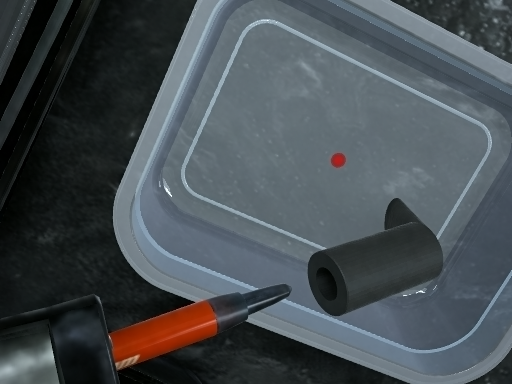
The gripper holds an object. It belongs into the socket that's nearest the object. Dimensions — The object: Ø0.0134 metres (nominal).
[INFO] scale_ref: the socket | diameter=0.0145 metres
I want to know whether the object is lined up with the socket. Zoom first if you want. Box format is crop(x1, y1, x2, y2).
crop(190, 184, 390, 384)
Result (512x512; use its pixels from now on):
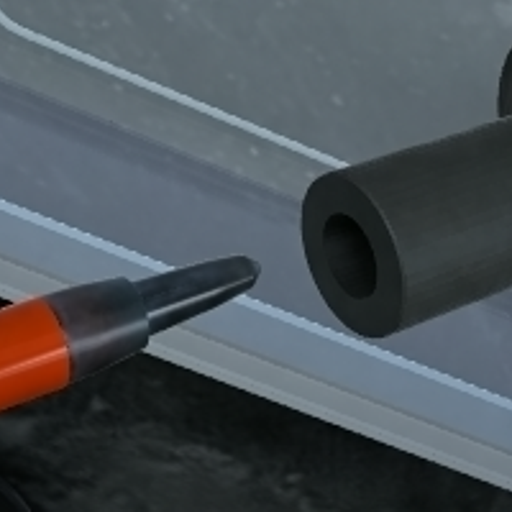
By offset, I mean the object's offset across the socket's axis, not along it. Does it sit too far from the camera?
No.
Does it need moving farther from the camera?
Yes.
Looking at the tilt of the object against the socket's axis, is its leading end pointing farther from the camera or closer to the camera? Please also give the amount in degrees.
Farther, 1°
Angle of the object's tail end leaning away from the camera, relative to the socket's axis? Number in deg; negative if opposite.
-1
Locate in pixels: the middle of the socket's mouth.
[349, 256]
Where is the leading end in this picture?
[258, 266]
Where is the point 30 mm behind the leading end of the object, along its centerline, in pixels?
[87, 328]
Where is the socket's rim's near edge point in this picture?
[372, 248]
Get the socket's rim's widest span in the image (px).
91 px
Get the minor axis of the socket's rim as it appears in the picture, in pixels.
47 px
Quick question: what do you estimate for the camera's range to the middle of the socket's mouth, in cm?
23.9 cm
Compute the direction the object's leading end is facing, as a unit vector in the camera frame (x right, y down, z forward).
[0.85, -0.22, 0.48]
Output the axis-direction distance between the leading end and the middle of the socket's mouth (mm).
18.3 mm
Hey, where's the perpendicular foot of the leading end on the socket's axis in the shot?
[254, 289]
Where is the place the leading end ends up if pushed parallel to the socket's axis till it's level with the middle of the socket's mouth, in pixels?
[353, 234]
